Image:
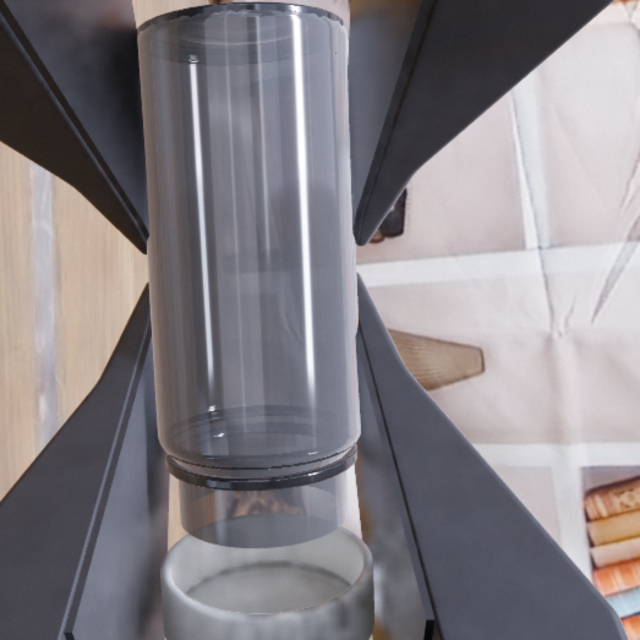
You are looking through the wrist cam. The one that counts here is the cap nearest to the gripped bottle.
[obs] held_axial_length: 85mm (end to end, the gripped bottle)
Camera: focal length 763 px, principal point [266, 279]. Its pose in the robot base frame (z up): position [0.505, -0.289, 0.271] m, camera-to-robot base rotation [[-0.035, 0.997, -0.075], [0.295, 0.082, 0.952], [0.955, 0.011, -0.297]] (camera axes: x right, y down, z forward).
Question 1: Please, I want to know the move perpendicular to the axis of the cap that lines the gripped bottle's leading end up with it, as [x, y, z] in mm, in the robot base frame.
[2.0, -9.0, 3.1]

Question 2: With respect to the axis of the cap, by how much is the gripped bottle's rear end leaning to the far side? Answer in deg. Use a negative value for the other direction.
3.3

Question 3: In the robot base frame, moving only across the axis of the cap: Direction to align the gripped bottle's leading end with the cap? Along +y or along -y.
-y

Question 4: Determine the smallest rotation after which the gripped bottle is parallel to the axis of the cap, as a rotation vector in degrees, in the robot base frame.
[0, 1, 3]

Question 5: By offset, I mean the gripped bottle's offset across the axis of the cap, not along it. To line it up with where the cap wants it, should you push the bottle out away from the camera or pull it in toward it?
Pull in

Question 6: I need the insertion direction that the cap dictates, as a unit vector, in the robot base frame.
[0.98, 0.22, 0.01]

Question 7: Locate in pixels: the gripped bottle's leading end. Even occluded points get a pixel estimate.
[264, 512]

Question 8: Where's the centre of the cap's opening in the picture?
[266, 557]

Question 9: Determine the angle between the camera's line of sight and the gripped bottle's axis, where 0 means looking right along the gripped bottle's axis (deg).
68.6

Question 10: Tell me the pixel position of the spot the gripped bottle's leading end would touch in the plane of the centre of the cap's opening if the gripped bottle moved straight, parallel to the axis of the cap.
[265, 531]
